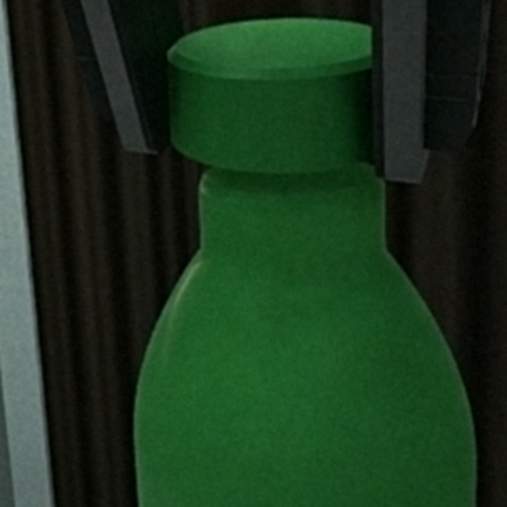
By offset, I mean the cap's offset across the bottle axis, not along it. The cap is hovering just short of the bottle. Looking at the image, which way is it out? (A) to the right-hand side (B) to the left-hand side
B
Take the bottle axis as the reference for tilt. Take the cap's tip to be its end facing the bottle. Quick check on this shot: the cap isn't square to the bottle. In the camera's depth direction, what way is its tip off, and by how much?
Away from the camera, 9°
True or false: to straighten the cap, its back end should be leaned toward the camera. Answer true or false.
false
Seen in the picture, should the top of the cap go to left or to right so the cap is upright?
left
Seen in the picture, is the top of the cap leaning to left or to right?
right
